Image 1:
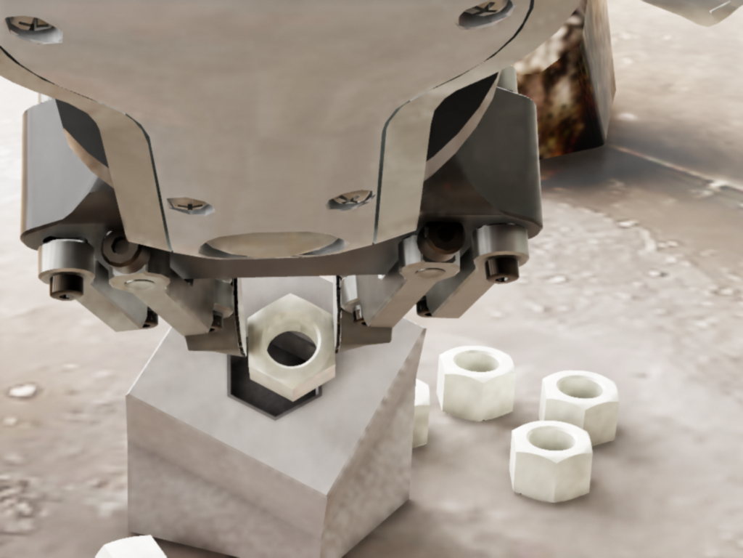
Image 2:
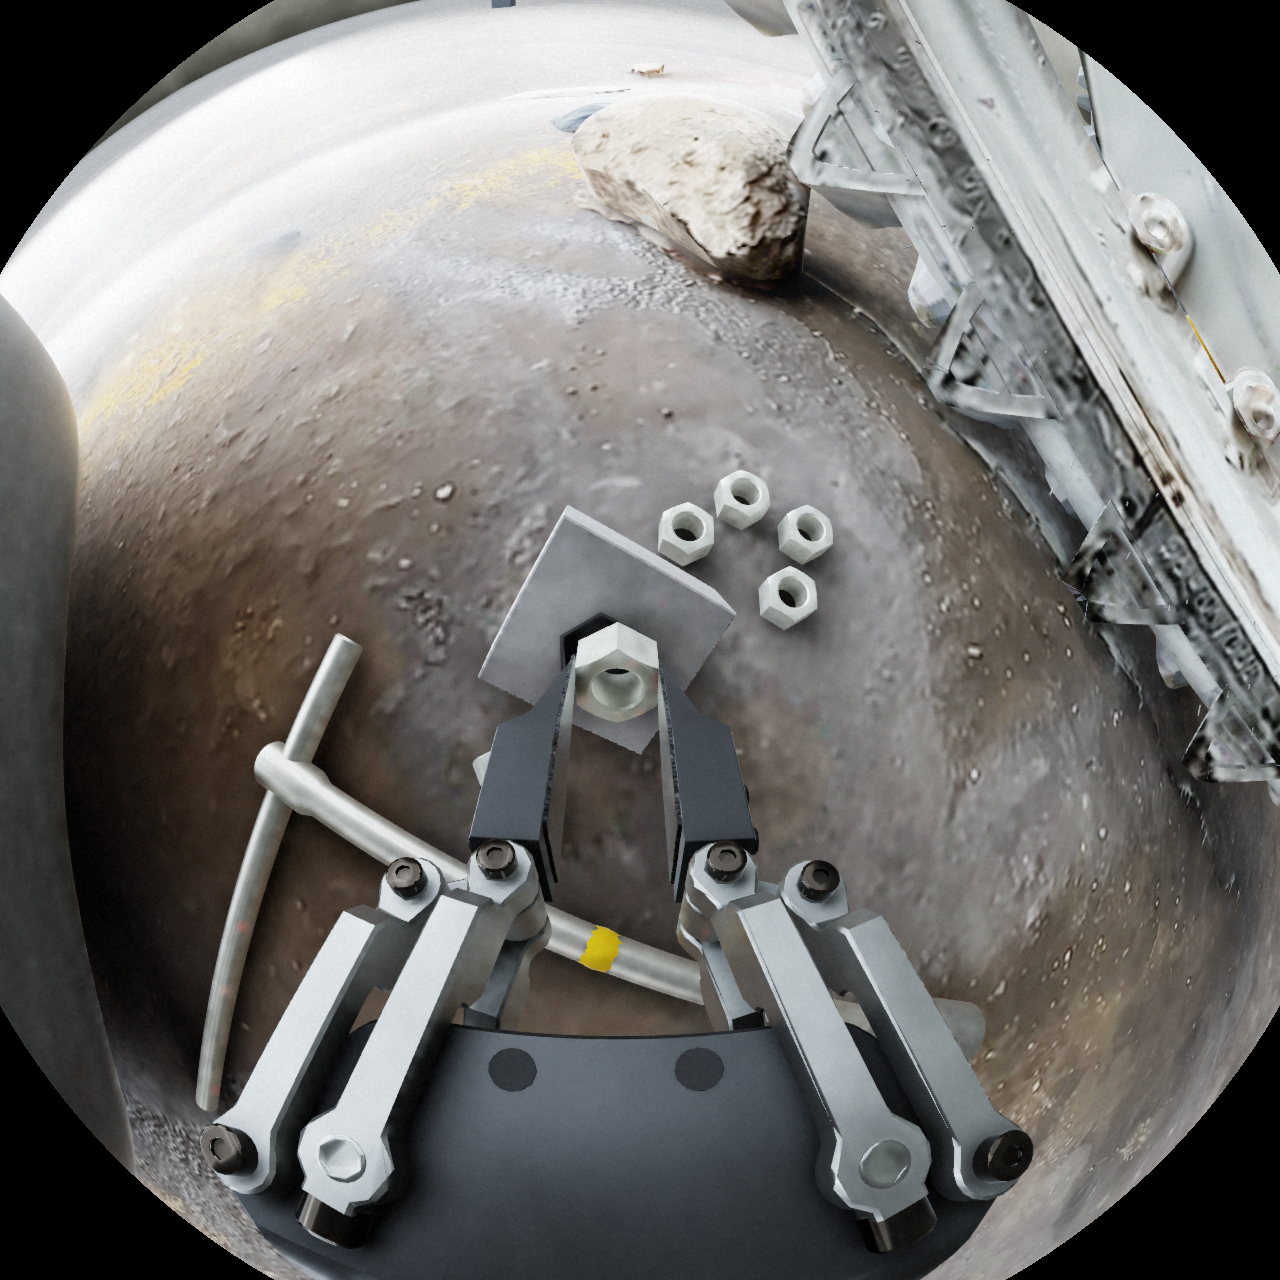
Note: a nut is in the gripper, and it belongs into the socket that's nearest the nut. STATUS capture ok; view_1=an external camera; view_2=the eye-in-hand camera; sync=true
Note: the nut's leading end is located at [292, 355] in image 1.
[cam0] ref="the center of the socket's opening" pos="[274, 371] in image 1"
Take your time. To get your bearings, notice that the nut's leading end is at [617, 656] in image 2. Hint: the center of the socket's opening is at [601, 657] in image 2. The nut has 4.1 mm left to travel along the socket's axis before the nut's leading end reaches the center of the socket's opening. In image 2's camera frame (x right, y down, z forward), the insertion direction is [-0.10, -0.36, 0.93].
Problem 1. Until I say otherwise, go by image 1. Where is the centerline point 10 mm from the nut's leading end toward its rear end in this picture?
[291, 344]
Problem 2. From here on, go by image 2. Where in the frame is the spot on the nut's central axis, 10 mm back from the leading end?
[617, 679]
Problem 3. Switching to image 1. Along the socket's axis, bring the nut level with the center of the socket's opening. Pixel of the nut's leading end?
[291, 363]
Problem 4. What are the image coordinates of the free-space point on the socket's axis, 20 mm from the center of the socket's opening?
[277, 331]
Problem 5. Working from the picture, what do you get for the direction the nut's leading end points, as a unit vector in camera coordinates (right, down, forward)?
[-0.02, 0.29, 0.96]
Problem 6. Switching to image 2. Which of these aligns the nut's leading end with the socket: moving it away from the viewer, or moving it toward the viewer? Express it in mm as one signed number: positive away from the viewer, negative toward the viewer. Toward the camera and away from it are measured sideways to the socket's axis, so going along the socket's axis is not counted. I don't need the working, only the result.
1.5
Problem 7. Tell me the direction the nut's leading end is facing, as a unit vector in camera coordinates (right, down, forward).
[-0.03, -0.55, 0.83]
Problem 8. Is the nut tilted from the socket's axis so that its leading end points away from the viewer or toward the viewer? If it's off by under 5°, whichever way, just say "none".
toward
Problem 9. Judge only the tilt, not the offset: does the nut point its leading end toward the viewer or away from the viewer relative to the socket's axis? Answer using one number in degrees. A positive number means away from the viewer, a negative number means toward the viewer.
-12
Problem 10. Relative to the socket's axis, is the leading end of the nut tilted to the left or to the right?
right
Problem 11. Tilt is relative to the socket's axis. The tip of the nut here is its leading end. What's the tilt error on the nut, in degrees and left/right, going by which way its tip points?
5° right
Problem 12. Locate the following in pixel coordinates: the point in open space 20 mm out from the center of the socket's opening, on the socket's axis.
[604, 690]
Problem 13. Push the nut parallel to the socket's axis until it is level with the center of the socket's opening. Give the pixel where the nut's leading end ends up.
[616, 650]
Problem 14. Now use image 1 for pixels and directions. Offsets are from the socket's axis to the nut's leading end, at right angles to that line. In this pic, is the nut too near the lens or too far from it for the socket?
Too far
